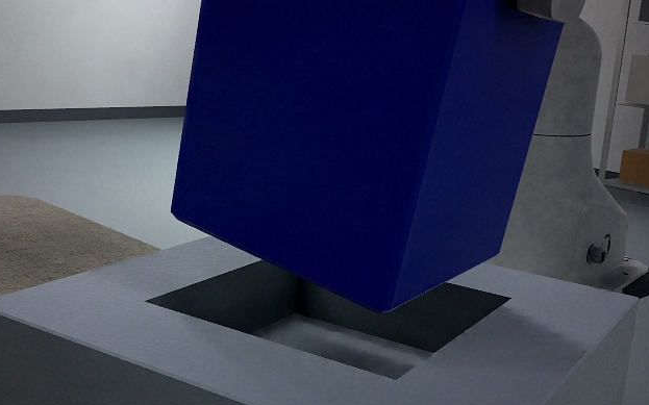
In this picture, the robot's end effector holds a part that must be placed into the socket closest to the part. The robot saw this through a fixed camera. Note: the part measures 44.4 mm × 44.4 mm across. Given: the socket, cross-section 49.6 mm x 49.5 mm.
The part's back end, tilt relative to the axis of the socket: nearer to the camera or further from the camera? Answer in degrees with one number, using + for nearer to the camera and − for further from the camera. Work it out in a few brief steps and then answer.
If it were straight, the part would be seen about 75° from end-on
It's seen about 70° from end-on
Its back end leans 75 - 70 = 5° nearer to the camera, so its leading end points further from the camera
Answer: 5
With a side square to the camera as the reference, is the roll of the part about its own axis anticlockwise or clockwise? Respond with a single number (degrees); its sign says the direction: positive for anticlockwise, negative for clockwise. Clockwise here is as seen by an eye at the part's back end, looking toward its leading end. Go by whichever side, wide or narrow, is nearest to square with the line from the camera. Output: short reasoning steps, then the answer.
Across its leading end, its midline runs from (247, 197) to (449, 283)
Square to the camera, that would run from (221, 211) to (462, 263)
So it's rolled about 29° clockwise
Answer: -29
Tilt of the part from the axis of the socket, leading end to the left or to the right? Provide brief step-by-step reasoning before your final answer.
Leading end at (341, 237)
30 mm back along its center line: (376, 74)
If it were straight, that would be at (354, 69)
The difference has a component of 22.2 px to the right
At about 5.86 px/mm, that's 22.2 / 5.86 = 3.8 mm
Its back end leans asin(3.8 / 30) = 7° that way, so its leading end points to the left
Answer: Left
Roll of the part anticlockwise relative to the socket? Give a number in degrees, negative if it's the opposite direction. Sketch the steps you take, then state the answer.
Across its leading end, its midline runs from (247, 197) to (449, 283)
Matched to the socket, that would run from (244, 197) to (451, 282)
So it's rolled about 2° clockwise
Answer: -2
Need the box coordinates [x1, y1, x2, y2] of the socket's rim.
[141, 247, 513, 380]
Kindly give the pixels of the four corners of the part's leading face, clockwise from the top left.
(165, 216), (312, 181), (501, 256), (383, 318)
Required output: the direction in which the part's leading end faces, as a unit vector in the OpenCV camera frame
[-0.19, 0.93, 0.32]
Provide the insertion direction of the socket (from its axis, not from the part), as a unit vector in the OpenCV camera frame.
[-0.07, 0.97, 0.22]
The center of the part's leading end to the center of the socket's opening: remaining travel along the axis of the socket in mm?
11.8 mm
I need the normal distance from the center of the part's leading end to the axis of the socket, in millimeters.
0.4 mm
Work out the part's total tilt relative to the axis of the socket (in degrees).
9 degrees
